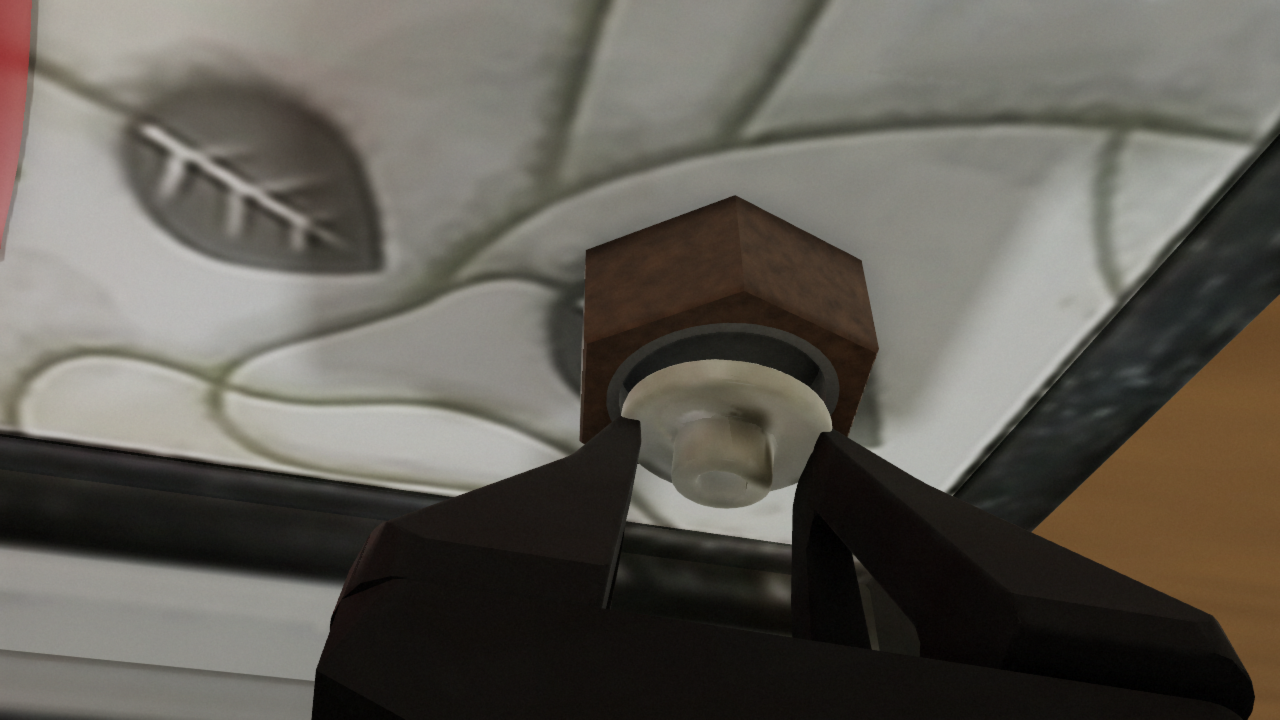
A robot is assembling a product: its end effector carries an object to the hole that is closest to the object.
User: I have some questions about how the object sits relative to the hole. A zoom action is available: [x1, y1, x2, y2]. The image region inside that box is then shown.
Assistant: [550, 110, 990, 550]
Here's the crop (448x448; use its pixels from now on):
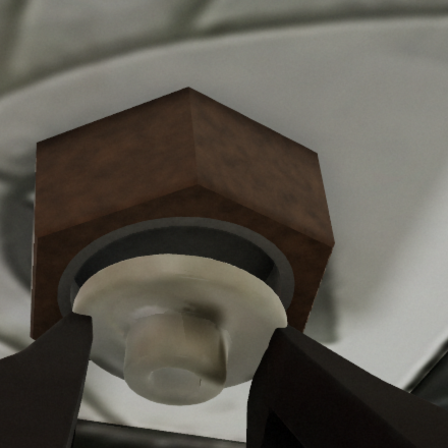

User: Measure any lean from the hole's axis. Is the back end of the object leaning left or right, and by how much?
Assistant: Left, 7°

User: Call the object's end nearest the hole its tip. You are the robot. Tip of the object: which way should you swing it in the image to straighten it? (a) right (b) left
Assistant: b
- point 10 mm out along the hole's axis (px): [179, 351]
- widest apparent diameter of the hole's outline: 211 px
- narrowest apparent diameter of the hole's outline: 129 px
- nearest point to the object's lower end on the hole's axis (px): [178, 333]
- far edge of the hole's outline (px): [180, 355]
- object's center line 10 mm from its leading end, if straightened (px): [184, 373]
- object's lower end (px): [179, 313]

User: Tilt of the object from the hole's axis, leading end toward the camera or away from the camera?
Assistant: toward
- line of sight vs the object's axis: 56°

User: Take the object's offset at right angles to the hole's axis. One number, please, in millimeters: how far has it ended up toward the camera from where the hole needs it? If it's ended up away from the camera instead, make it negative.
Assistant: +4.5 mm

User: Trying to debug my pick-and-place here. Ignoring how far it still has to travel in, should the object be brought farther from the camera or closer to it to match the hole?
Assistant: Farther
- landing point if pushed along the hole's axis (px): [176, 276]
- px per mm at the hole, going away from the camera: 4.1
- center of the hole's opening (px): [175, 295]
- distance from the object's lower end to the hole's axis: 4.6 mm
